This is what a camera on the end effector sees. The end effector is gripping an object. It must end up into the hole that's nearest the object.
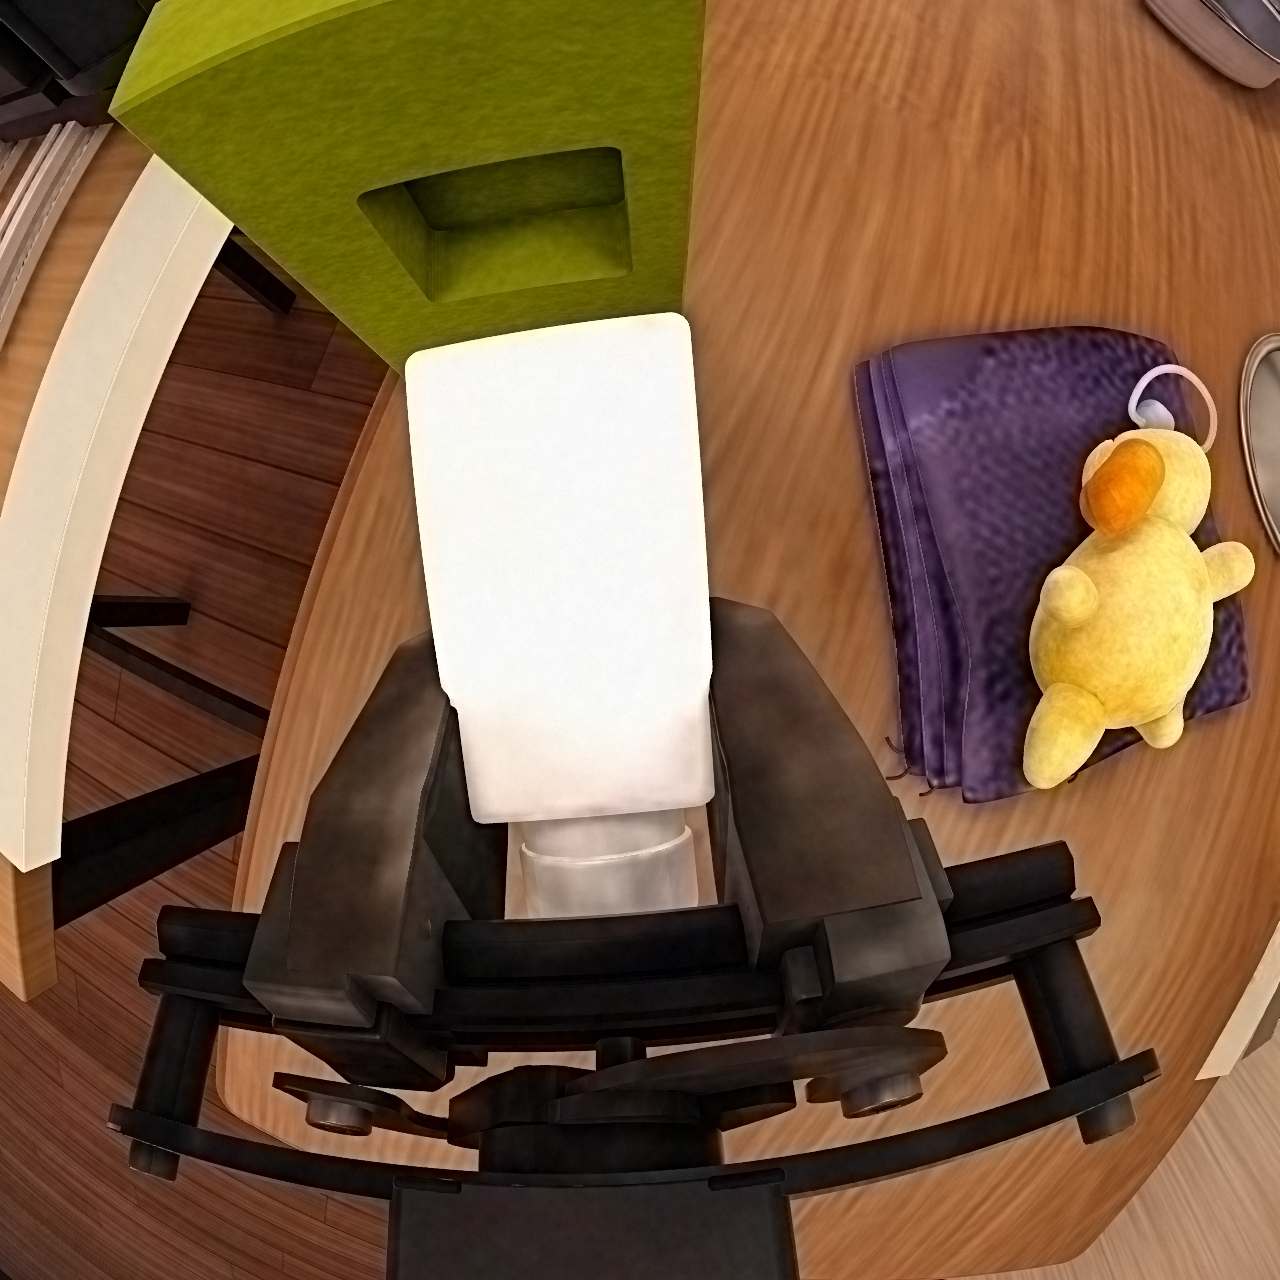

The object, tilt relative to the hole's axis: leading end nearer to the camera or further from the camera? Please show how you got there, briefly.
If it were straight, the object would be seen about 69° from end-on
It's seen about 63° from end-on
Its tail end leans 69 - 63 = 6° nearer to the camera, so its leading end points further from the camera
=> Further

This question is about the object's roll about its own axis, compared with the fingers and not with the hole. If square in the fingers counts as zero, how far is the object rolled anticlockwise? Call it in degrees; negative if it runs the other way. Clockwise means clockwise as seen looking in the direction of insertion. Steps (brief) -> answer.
Across its leading end, its midline runs from [444, 404] to [684, 370]
Square in the fingers, that would run from [443, 402] to [684, 372]
So it's rolled about 2° anticlockwise
=> 2

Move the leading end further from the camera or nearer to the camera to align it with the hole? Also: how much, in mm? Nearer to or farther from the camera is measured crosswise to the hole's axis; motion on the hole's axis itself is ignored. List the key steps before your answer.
Leading end at [561, 385], hole at [509, 234]
Gap along the axis ≈ 24.7 mm
Pushed straight in, it lands at [552, 237]
Its miss has a component of 5.7 px further from the camera
Scale that way ≈ 3.55 px/mm
Offset = 5.7 / 3.55 = 1.6 mm
=> 1.6 mm nearer

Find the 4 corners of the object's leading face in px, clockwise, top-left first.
[400, 349], [687, 304], [682, 418], [476, 445]

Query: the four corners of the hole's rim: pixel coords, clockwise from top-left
[350, 195], [623, 144], [633, 275], [432, 305]

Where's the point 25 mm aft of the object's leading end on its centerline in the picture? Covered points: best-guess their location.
[576, 560]

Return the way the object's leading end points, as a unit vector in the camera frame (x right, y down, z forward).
[-0.10, -0.99, 0.08]

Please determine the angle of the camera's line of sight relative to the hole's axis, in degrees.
56

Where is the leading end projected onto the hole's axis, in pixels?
[515, 384]
